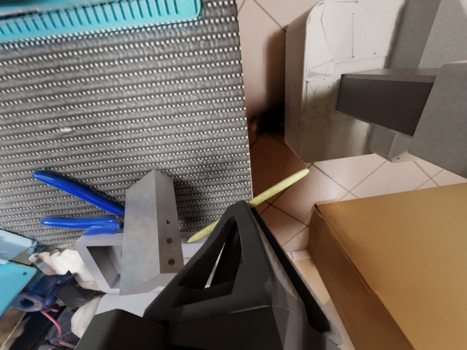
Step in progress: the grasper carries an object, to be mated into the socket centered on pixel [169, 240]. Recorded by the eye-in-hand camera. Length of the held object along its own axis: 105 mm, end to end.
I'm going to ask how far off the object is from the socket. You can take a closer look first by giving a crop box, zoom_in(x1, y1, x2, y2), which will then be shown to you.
zoom_in(140, 200, 240, 300)
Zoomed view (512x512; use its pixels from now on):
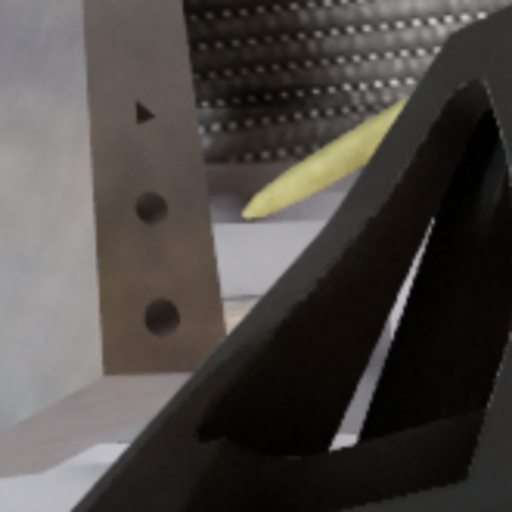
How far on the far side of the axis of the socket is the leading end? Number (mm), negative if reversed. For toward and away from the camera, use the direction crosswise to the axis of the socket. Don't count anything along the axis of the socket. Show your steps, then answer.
Leading end at [245, 214], socket at [152, 208]
Gap along the axis ≈ 17.7 mm
Pushed straight in, it lands at [164, 262]
Its miss has a component of 12.8 px closer to the camera
Scale that way ≈ 4.56 px/mm
Offset = 12.8 / 4.56 = 2.8 mm
So: -2.8
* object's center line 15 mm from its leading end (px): [319, 170]
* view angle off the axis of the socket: 49 degrees
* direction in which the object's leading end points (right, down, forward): [-0.80, 0.54, 0.25]
